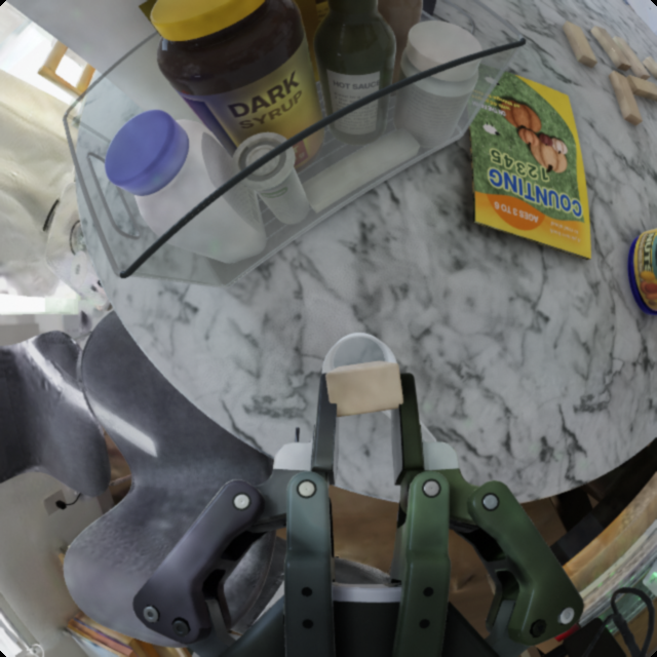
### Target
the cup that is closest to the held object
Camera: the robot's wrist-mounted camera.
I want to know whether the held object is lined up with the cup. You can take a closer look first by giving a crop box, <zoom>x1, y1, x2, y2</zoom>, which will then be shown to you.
<zoom>270, 300, 430, 460</zoom>
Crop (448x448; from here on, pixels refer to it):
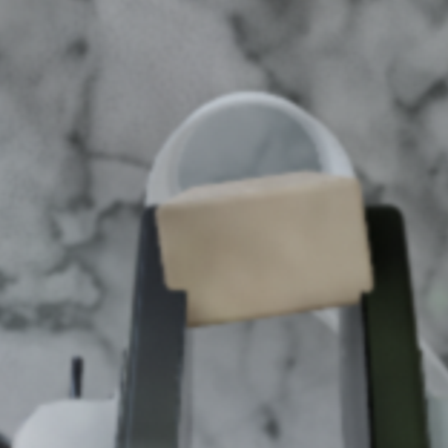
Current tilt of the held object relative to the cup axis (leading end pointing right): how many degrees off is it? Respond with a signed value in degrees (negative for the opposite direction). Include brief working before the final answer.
Leading end at [254, 216]
50 mm back along its center line: [260, 236]
If it were straight, that would be at [260, 280]
The difference has a component of 0.9 px left
At about 6.73 px/mm, that's 0.9 / 6.73 = 0.1 mm
Its rear end leans asin(0.1 / 50) = 0° that way
=> 0
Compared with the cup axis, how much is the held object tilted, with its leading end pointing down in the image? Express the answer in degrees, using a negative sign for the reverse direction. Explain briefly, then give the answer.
Leading end at [254, 216]
50 mm back along its center line: [260, 236]
If it were straight, that would be at [260, 280]
The difference has a component of 43.0 px up in the image
At about 6.51 px/mm, that's 43.0 / 6.51 = 6.6 mm
Its rear end leans asin(6.6 / 50) = 8° that way, so its leading end points down in the image
=> +8
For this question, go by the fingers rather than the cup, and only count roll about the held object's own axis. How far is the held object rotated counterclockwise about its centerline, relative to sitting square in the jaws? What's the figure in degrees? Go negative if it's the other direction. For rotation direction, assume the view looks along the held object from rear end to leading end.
+9
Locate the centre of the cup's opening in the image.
[252, 205]
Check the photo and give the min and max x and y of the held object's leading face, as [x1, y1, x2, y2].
[189, 170, 319, 261]
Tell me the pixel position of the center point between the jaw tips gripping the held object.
[270, 243]
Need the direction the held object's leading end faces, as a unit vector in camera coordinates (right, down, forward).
[0.08, 0.09, 0.99]
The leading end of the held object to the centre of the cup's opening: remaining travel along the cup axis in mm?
Can't tell exactly from nearly end-on: probably 6 to 27 mm. A look from the side would settle it.
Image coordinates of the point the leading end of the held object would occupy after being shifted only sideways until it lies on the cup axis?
[253, 218]
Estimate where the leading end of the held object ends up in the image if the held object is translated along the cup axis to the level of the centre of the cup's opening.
[253, 204]
